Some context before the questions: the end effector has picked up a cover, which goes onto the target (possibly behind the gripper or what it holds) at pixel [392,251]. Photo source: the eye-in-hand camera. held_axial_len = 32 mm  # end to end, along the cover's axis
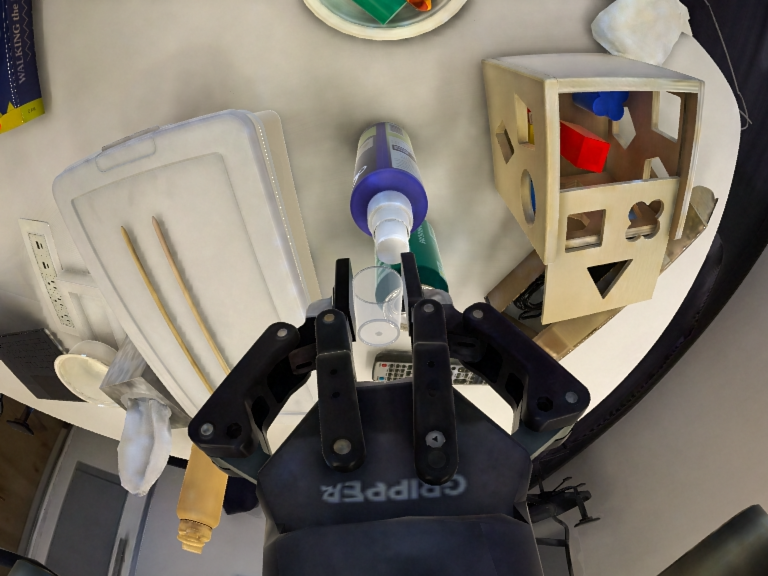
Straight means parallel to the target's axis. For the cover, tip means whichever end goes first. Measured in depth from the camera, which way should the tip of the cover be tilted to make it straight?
Away from the camera
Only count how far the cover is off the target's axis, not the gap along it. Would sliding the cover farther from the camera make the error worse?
Yes
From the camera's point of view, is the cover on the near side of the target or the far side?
The far side.
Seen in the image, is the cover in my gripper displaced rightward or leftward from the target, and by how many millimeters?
Leftward, 8.6 mm
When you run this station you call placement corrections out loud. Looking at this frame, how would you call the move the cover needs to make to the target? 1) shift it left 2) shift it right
2
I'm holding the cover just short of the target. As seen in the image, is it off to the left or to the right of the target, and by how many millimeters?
To the left, 8.6 mm
